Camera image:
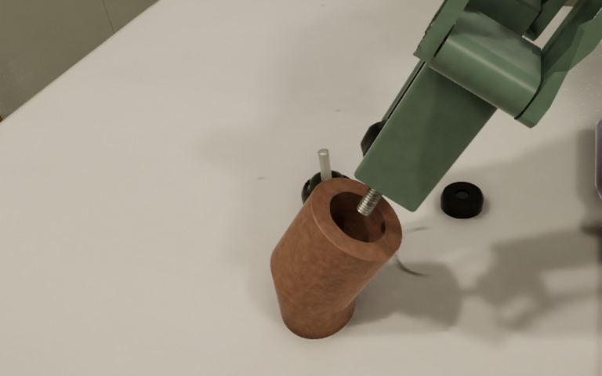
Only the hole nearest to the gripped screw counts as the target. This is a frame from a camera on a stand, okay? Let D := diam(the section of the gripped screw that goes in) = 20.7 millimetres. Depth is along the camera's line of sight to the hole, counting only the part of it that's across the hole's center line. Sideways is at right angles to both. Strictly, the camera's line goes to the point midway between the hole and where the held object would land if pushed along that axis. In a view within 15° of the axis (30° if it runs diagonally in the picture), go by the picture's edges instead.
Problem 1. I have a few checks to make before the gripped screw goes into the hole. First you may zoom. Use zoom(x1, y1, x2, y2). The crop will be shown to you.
zoom(310, 180, 410, 280)
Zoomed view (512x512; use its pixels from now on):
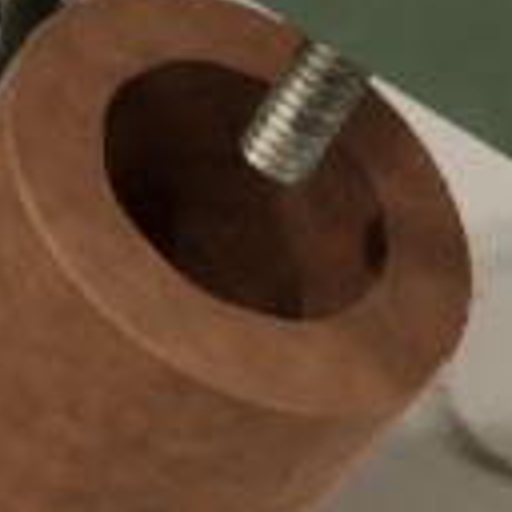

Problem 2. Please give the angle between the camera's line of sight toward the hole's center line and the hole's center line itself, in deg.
49

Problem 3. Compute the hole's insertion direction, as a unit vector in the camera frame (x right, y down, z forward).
[-0.41, 0.63, 0.66]

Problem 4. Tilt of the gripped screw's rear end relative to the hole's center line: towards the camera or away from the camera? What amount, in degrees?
6 degrees away

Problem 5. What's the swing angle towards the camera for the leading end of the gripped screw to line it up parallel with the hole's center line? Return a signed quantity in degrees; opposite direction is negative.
-6

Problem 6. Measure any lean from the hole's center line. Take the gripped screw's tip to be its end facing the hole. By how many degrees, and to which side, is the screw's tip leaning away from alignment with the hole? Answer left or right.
5 degrees, right

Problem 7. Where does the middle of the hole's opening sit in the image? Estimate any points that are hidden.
[246, 186]

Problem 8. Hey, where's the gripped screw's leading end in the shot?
[276, 154]

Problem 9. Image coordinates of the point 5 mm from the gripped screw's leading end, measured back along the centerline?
[307, 104]

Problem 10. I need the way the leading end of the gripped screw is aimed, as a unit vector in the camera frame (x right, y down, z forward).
[-0.39, 0.72, 0.58]

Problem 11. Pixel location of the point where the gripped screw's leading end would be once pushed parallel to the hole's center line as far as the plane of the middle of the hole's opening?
[250, 188]
